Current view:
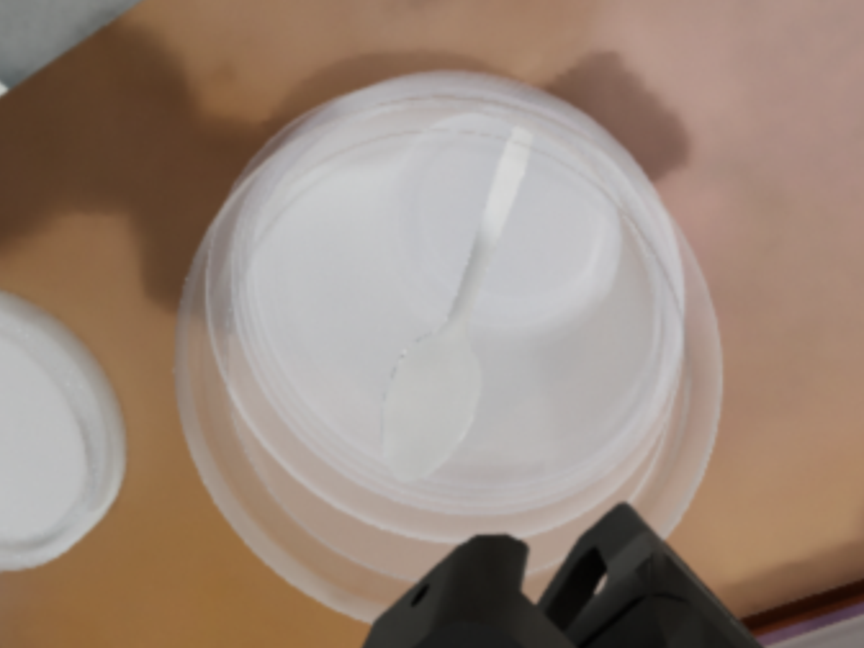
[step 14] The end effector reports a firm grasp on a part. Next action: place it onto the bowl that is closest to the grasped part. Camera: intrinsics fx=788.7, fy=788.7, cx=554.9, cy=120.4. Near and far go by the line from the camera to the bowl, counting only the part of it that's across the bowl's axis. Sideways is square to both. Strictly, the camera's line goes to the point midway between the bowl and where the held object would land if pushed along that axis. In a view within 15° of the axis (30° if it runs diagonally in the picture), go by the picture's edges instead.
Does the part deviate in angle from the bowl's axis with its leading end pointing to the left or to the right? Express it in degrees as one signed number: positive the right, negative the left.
-0.9

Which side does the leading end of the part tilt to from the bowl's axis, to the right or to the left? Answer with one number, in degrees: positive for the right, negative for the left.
-0.9

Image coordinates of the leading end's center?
(448, 363)

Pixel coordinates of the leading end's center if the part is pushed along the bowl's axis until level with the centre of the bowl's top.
(459, 343)

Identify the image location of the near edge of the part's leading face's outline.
(588, 136)

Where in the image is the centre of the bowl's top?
(431, 330)

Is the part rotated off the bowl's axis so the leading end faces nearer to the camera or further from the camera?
Further

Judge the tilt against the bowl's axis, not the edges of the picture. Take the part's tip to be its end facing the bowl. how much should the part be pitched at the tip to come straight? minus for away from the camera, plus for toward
+8.7°

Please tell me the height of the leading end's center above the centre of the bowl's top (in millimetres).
9.8 mm

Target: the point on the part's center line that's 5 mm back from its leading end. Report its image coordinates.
(443, 372)

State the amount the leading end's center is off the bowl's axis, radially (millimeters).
7.3 mm
